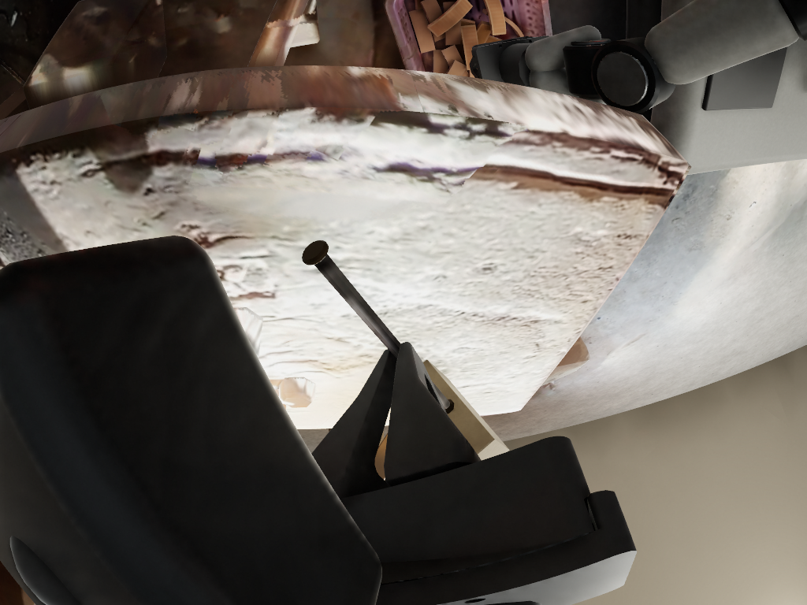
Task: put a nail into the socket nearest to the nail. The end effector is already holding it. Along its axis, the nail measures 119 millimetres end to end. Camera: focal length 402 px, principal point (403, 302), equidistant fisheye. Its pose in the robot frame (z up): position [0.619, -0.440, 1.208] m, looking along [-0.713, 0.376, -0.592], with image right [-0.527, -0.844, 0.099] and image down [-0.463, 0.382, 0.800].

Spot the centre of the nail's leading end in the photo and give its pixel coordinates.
(445, 404)
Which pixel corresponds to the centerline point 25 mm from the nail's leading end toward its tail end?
(428, 385)
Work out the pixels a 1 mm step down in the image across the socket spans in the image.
1.7
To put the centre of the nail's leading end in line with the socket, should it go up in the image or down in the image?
Up
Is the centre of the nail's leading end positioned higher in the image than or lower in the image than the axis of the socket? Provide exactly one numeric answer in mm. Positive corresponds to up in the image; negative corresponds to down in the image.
-4.6
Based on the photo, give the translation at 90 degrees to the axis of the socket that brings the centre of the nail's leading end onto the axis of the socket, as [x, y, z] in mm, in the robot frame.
[0.3, 4.7, -5.1]
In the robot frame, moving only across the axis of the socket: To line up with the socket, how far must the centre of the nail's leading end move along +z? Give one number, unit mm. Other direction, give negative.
-5.1
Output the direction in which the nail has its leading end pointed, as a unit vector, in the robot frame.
[-0.99, 0.15, 0.06]
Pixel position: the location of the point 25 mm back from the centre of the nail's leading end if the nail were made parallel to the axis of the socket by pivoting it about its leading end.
(424, 389)
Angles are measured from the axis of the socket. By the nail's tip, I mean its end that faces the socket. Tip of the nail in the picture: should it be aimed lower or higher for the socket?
higher
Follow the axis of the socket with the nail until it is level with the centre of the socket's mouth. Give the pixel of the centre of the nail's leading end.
(456, 412)
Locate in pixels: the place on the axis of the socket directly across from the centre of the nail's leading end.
(435, 398)
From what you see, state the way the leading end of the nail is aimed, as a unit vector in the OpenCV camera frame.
[0.40, 0.56, 0.72]
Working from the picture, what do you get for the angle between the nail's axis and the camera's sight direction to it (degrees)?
28.5
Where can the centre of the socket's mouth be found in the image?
(446, 406)
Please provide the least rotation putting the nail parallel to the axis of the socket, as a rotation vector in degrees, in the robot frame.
[0, -4, 4]
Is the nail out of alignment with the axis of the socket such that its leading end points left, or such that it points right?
Left
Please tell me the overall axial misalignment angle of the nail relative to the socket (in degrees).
5.7
